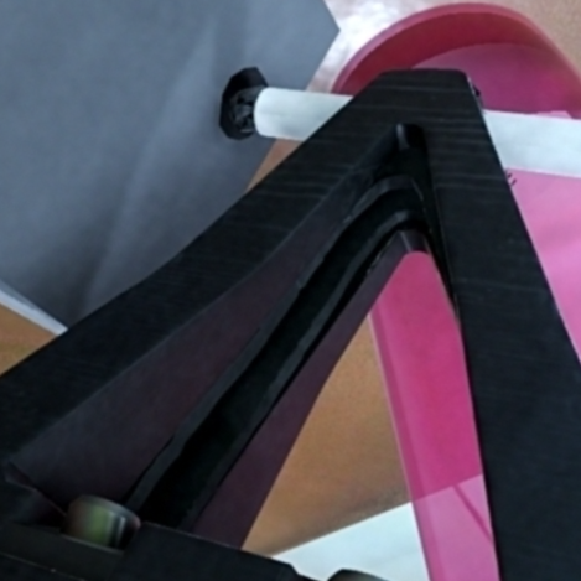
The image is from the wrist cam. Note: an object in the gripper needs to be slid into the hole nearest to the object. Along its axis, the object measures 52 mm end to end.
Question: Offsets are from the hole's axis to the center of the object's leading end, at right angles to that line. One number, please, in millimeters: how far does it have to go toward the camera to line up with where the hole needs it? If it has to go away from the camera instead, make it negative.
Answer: -5.1 mm
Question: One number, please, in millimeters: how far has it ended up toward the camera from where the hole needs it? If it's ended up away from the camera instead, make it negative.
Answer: +5.1 mm
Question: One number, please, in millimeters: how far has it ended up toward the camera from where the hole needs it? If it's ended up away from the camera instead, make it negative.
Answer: +5.1 mm
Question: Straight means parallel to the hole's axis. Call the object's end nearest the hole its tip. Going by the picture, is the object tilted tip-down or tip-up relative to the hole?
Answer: tip-down
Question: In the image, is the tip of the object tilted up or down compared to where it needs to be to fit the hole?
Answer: down
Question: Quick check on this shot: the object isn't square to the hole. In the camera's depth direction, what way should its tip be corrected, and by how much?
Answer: Away from the camera, 10°
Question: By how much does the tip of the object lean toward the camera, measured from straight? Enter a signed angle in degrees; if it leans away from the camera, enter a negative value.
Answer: 10°
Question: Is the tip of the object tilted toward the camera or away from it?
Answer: toward
